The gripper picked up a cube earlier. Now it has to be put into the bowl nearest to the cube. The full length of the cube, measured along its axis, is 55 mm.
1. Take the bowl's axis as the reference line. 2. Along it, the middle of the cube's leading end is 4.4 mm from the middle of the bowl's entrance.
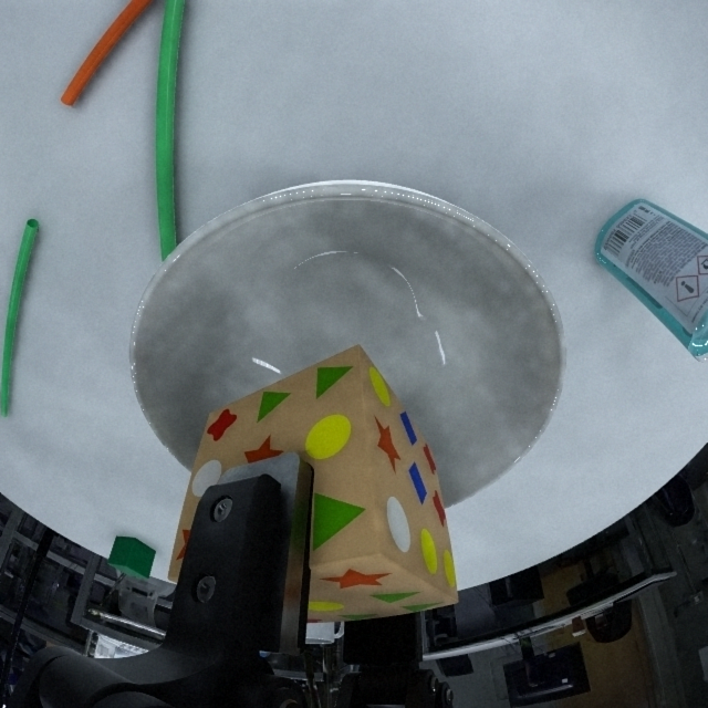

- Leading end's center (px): (326, 433)
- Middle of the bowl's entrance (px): (345, 427)
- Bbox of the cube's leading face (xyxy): [210, 340, 432, 490]
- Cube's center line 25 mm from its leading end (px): (324, 501)
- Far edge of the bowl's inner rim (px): (339, 521)
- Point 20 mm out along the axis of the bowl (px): (345, 477)
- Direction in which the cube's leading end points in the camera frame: [-0.03, -0.61, 0.79]
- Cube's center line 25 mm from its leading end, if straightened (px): (322, 501)
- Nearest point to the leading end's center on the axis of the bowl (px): (345, 437)
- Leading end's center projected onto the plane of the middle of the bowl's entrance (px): (327, 423)
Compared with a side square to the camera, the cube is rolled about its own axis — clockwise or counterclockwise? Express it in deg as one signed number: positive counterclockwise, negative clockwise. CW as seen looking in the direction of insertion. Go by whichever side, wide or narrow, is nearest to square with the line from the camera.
+33
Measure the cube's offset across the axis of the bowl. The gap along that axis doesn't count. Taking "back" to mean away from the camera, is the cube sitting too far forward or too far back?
too far forward
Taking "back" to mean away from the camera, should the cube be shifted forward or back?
back
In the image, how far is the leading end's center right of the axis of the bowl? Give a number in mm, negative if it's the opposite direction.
-6.3
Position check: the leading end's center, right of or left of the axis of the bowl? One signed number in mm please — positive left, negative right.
+6.3
